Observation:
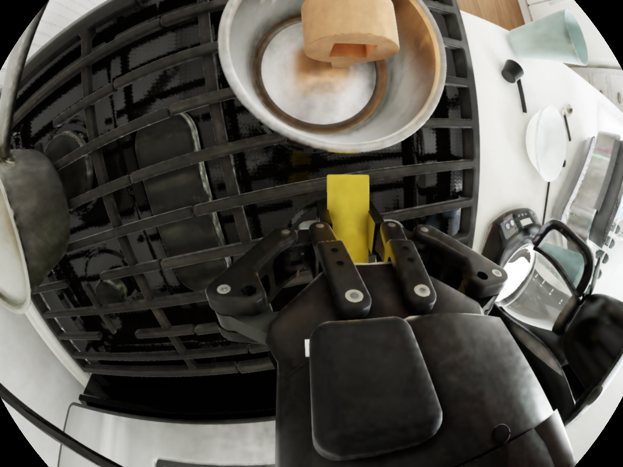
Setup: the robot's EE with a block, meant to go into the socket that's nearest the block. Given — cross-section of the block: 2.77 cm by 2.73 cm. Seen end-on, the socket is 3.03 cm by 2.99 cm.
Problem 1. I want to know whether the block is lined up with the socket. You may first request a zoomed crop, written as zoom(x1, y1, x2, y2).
zoom(150, 0, 490, 340)
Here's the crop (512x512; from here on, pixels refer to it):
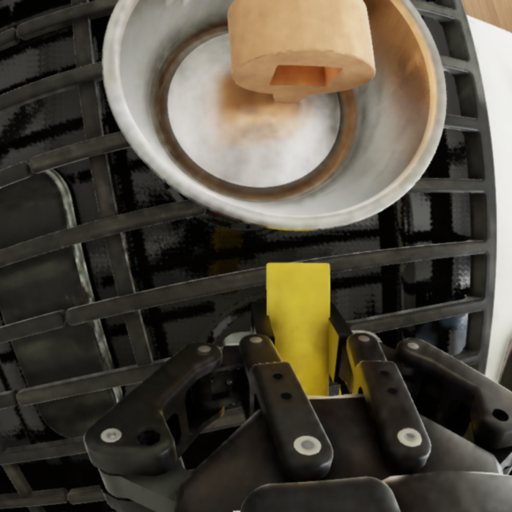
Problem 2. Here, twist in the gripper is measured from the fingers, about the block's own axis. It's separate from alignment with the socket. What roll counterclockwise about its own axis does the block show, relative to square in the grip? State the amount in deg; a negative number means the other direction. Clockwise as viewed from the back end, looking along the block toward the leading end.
+6
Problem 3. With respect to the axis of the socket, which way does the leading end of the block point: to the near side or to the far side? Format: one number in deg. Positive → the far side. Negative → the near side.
+17
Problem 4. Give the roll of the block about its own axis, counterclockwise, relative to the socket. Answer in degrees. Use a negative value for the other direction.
+7
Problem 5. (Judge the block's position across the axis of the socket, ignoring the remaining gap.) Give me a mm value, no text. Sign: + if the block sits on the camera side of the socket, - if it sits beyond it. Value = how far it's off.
13.1
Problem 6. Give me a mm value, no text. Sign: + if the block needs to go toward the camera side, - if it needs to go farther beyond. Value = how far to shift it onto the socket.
-13.1
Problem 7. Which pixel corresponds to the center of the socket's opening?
(304, 76)
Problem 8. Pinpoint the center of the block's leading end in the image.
(296, 266)
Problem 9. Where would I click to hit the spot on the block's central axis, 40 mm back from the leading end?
(296, 353)
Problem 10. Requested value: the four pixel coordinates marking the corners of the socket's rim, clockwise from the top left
(277, 65), (343, 68), (326, 86), (269, 85)
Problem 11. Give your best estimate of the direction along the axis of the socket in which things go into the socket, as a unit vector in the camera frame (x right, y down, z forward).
[-0.07, -0.92, -0.39]
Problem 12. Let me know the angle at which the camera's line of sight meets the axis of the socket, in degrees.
70°
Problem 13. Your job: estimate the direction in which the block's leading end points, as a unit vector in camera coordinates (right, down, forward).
[-0.01, -0.99, -0.11]
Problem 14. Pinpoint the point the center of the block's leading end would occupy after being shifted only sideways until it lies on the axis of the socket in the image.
(314, 261)
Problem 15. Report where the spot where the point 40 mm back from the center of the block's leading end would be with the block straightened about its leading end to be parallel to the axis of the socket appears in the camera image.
(297, 346)
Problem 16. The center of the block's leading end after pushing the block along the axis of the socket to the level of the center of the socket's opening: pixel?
(284, 68)
